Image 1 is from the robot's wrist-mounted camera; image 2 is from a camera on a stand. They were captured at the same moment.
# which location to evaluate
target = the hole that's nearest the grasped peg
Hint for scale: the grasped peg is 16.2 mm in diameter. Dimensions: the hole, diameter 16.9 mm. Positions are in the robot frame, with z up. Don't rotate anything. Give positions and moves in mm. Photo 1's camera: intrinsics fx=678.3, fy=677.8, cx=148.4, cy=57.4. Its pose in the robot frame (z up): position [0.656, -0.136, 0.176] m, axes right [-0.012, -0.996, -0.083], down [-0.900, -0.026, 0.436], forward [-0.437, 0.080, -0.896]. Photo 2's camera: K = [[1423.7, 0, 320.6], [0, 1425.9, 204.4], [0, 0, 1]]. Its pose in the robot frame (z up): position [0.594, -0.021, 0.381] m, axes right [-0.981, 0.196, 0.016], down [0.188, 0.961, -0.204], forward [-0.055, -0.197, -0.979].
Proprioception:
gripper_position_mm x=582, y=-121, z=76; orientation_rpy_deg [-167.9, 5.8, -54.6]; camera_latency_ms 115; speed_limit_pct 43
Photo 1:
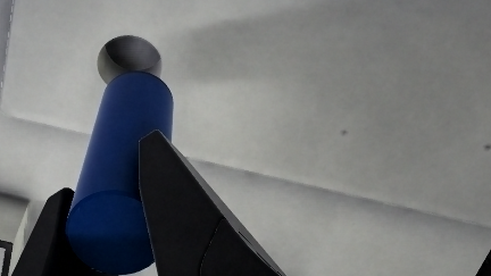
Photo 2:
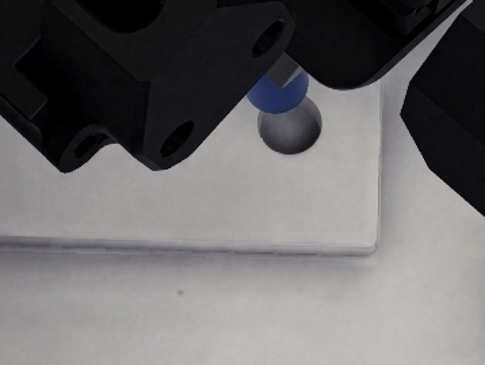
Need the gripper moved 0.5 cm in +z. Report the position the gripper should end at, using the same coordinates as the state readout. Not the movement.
x=582, y=-121, z=81
